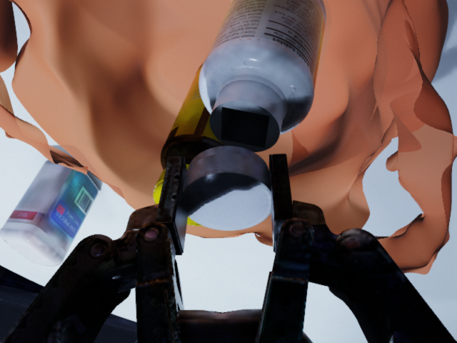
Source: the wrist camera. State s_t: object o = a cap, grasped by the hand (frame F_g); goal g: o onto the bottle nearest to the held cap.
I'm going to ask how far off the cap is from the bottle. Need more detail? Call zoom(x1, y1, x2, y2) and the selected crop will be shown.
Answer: zoom(150, 30, 340, 220)
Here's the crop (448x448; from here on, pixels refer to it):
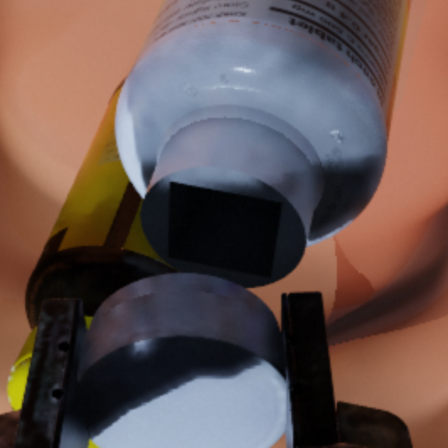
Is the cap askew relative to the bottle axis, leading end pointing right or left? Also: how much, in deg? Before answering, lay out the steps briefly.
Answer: Leading end at [184, 342]
10 mm back along its center line: [183, 383]
If it were straight, that would be at [171, 384]
The difference has a component of 10.9 px right
At about 5.45 px/mm, that's 10.9 / 5.45 = 2.0 mm
Its tail end leans asin(2.0 / 10) = 12° that way, so its leading end points left
Answer: 12° left
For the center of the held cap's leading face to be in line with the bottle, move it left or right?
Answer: Right
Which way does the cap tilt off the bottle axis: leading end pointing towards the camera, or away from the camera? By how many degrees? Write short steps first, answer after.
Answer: Leading end at [184, 342]
10 mm back along its center line: [183, 383]
If it were straight, that would be at [171, 384]
The difference has a component of 3.7 px towards the camera
At about 3.02 px/mm, that's 3.7 / 3.02 = 1.2 mm
Its tail end leans asin(1.2 / 10) = 7° that way, so its leading end points away from the camera
Answer: 7° away
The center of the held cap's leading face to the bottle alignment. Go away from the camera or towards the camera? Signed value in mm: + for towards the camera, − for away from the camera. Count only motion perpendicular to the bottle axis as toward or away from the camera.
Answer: 13.5
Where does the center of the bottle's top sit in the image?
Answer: [221, 231]
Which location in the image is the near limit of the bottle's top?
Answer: [240, 171]
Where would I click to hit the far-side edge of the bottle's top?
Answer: [205, 284]
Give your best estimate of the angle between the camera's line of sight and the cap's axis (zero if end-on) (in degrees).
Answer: 48
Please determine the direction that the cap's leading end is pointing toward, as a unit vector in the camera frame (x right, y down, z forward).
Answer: [0.02, -0.73, 0.68]
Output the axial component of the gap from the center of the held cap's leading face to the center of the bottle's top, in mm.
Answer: 17.6
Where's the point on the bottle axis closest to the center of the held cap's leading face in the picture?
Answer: [201, 301]
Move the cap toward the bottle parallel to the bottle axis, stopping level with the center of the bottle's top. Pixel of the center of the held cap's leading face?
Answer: [205, 275]
